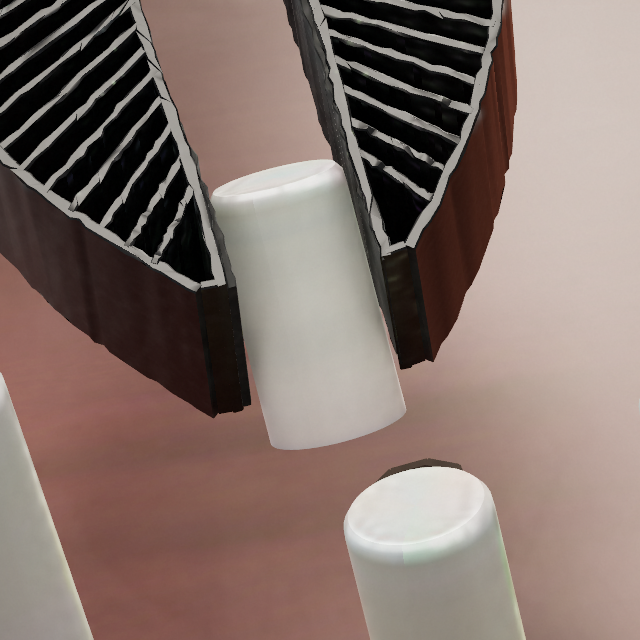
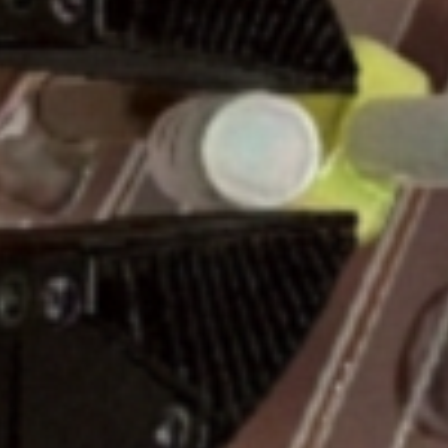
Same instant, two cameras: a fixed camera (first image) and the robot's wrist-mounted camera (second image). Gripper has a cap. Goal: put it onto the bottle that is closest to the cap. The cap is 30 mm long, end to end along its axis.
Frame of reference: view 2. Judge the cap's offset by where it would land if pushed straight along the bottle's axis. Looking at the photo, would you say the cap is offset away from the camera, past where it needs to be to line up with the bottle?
Yes

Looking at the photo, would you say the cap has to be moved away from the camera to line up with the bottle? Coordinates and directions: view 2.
No

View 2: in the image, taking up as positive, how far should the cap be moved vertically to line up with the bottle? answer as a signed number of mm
+7.4 mm

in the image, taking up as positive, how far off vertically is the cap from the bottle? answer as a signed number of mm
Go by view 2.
-7.4 mm

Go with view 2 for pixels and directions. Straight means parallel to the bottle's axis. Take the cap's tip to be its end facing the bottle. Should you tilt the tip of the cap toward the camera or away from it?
toward

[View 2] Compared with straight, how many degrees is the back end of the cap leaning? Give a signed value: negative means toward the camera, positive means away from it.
-17°
